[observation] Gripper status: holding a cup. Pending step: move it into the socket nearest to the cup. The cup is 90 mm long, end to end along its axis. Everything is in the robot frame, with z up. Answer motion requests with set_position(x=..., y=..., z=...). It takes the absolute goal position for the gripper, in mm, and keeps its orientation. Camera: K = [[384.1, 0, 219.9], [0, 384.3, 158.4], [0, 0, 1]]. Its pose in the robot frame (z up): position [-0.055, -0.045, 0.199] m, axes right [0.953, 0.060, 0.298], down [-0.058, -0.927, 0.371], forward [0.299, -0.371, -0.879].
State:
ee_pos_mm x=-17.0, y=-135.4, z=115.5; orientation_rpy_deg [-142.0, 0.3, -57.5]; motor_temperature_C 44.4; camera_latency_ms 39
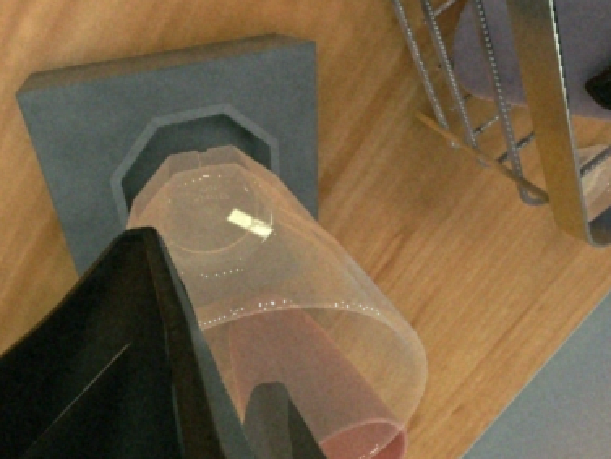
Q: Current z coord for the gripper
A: 115.5 mm

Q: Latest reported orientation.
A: [-142.0, 0.3, -57.5]

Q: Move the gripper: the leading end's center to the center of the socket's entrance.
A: set_position(x=-17.3, y=-130.2, z=104.7)
